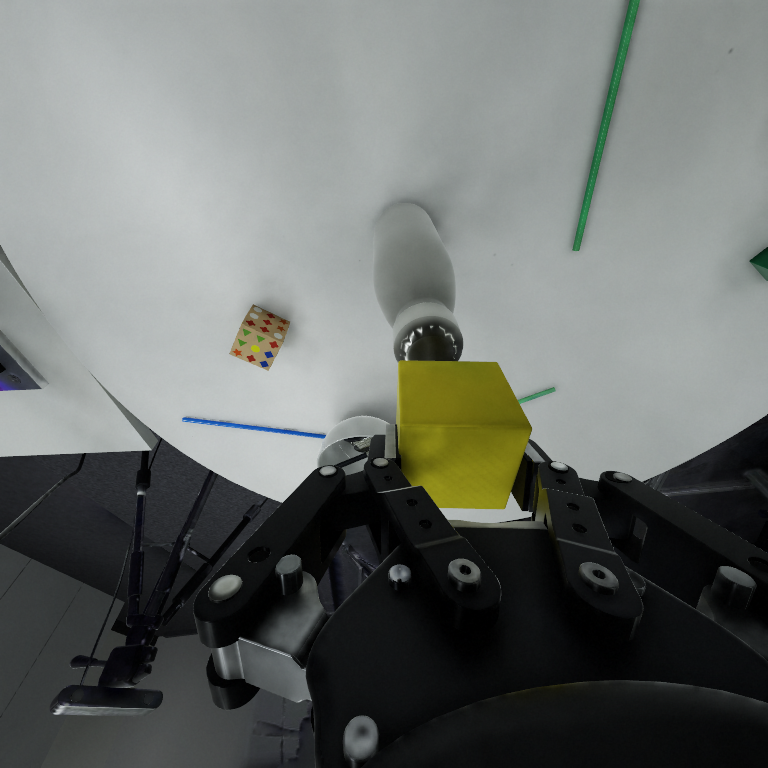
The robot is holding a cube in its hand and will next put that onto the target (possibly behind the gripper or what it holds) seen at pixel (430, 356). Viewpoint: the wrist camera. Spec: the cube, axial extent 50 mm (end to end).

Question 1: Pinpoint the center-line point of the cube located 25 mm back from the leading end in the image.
[449, 431]
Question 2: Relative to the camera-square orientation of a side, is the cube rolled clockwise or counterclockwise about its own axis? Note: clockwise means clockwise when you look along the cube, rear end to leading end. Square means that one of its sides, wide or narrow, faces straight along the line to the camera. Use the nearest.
clockwise
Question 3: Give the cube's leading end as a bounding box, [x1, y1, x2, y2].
[395, 359, 498, 435]
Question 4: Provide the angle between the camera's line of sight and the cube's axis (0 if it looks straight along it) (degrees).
37
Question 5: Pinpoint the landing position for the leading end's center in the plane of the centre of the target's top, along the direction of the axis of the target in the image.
[434, 365]
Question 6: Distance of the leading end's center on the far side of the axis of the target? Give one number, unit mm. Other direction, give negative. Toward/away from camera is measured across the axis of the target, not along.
7.4
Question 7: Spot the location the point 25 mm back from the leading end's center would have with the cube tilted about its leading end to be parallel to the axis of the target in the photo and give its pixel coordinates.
[451, 435]
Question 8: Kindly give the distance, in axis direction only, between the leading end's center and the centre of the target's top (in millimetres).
31.2
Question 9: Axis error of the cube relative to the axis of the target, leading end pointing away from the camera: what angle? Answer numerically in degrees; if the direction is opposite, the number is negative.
7
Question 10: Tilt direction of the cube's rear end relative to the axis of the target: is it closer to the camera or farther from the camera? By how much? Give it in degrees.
7 degrees closer
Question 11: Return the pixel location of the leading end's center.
[442, 399]
